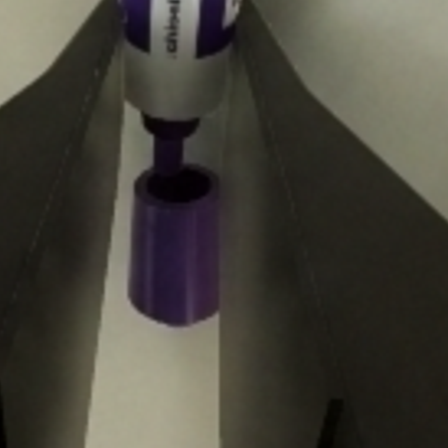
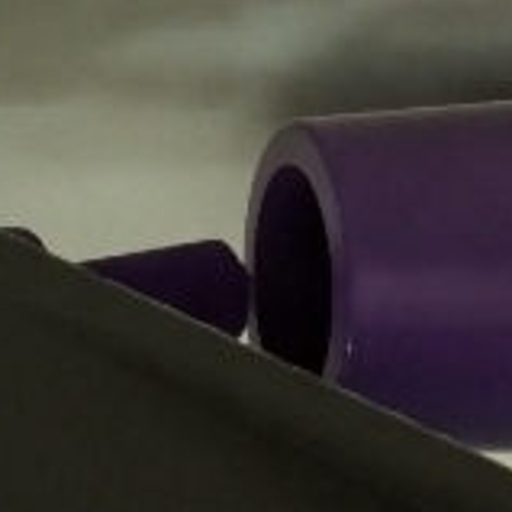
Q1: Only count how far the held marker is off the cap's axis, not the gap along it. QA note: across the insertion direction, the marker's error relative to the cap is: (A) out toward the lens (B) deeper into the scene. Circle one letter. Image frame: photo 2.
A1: B
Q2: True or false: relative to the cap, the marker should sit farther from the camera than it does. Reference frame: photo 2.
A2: False
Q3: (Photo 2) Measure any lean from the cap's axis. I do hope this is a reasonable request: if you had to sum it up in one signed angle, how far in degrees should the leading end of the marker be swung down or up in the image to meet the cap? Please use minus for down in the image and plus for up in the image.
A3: -7°
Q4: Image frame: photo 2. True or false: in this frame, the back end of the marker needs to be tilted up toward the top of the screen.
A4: True
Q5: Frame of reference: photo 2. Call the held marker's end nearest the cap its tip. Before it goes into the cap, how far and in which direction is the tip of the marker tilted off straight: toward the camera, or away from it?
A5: 13° away from the camera
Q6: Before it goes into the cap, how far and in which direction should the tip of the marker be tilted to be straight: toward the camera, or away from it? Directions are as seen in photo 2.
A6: 13° toward the camera
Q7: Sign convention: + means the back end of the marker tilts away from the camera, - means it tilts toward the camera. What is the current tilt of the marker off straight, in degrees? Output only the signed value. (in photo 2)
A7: -13
